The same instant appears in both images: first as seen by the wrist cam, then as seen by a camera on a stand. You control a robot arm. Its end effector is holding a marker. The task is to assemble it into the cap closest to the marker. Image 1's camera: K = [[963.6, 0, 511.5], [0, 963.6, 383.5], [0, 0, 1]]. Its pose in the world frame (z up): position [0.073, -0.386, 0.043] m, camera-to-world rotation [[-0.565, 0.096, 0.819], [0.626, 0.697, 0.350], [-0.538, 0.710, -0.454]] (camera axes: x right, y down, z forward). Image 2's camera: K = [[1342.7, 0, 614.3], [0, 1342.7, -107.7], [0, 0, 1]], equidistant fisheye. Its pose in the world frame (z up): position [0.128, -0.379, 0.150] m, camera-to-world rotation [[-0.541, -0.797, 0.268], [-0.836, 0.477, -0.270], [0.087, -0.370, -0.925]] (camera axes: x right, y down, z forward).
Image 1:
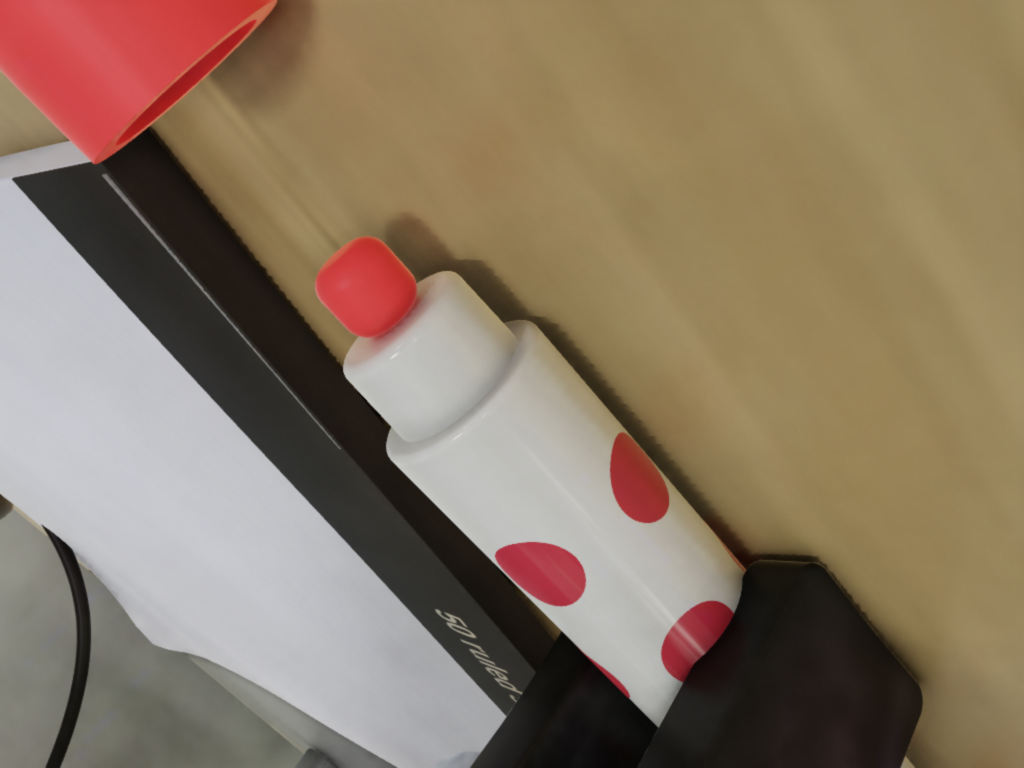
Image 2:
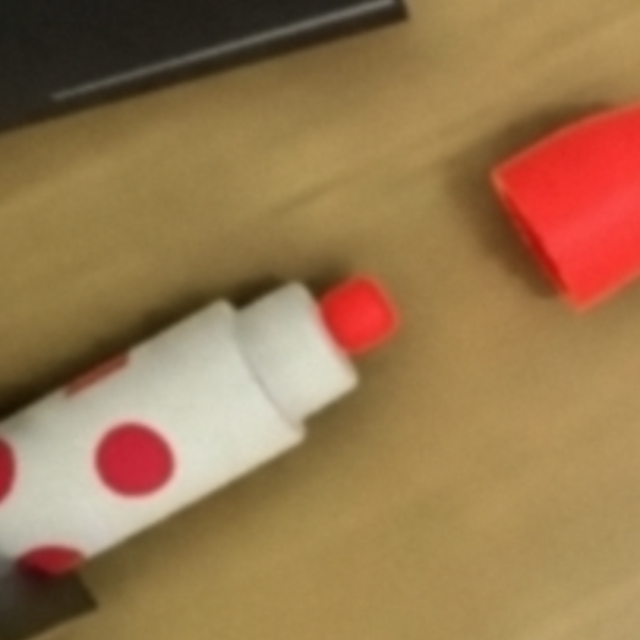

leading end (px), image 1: [337, 255]
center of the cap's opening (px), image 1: [186, 82]
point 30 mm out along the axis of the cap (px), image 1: [459, 377]
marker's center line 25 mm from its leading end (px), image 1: [529, 463]
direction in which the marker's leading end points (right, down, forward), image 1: [-0.62, -0.70, -0.35]
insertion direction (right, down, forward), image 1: [-0.63, -0.70, -0.35]
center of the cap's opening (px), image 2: [534, 241]
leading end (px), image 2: [386, 298]
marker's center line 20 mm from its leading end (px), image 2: [224, 391]
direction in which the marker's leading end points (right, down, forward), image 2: [0.84, -0.48, 0.27]
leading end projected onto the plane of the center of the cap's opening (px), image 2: [519, 218]
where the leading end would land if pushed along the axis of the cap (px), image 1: [183, 90]
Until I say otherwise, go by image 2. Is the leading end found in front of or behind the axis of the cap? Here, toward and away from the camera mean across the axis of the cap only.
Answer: behind
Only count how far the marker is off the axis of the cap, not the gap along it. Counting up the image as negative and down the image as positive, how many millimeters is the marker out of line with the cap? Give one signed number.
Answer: -3 mm
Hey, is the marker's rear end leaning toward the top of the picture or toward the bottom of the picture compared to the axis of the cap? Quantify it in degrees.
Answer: 0 deg
